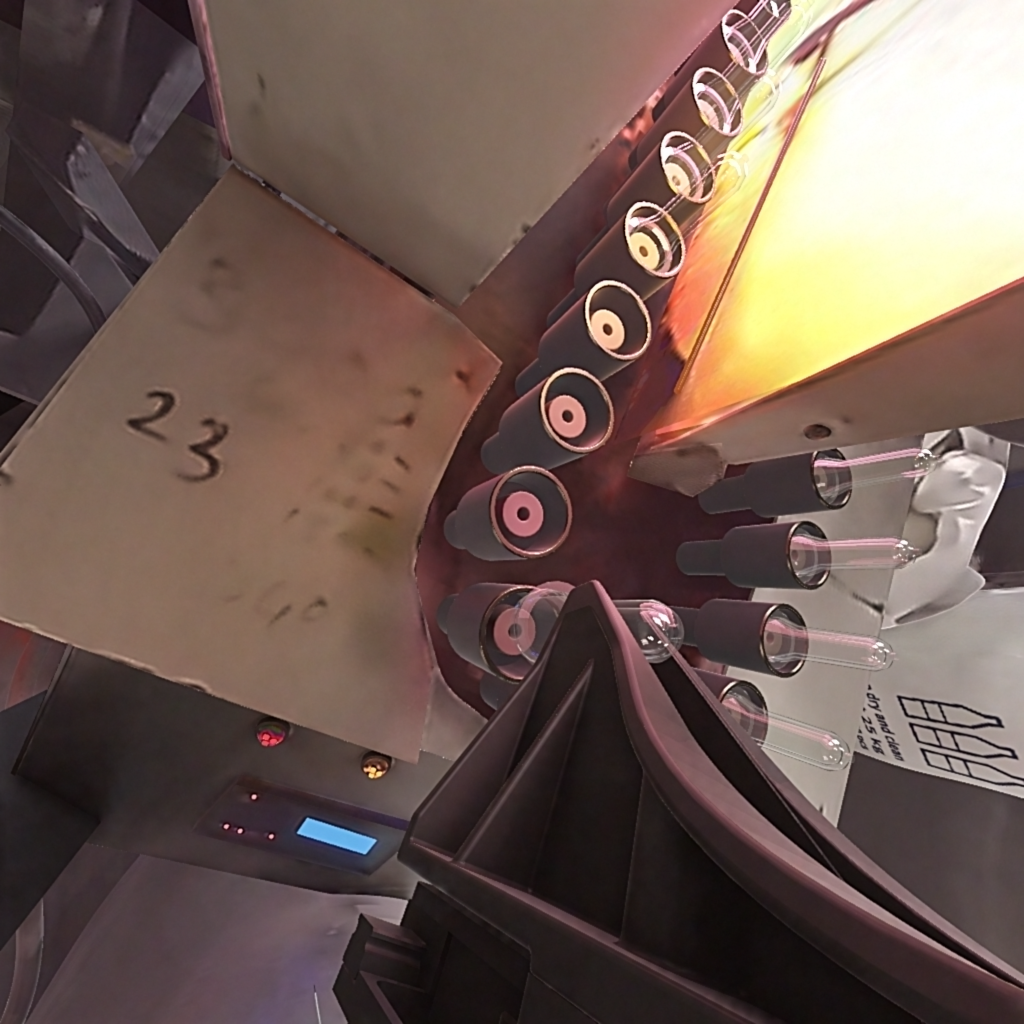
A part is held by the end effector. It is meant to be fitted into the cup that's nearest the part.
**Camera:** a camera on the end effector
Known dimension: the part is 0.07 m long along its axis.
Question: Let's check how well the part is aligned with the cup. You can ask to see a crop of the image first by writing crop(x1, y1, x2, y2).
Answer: crop(360, 450, 720, 810)
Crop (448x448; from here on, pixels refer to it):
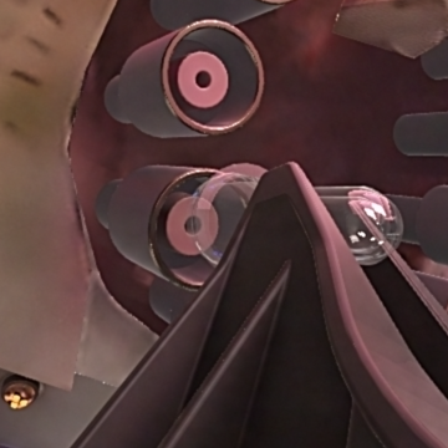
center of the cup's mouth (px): (204, 229)
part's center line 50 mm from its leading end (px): (329, 223)
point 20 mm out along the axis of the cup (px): (234, 237)
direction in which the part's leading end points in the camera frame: [-0.42, 0.20, 0.89]
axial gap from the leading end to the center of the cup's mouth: 16.6 mm
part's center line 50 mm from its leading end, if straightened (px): (330, 244)
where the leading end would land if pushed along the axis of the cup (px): (199, 213)
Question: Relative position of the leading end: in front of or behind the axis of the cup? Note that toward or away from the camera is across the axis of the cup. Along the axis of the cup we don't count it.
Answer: in front
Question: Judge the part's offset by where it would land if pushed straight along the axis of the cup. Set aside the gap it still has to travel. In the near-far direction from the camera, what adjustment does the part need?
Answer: Move it farther from the camera.
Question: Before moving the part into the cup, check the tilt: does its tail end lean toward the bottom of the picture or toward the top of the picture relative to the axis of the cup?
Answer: up
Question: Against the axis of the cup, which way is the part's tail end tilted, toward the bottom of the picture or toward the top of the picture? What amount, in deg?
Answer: up, 5.0°
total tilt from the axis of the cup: 5.2°
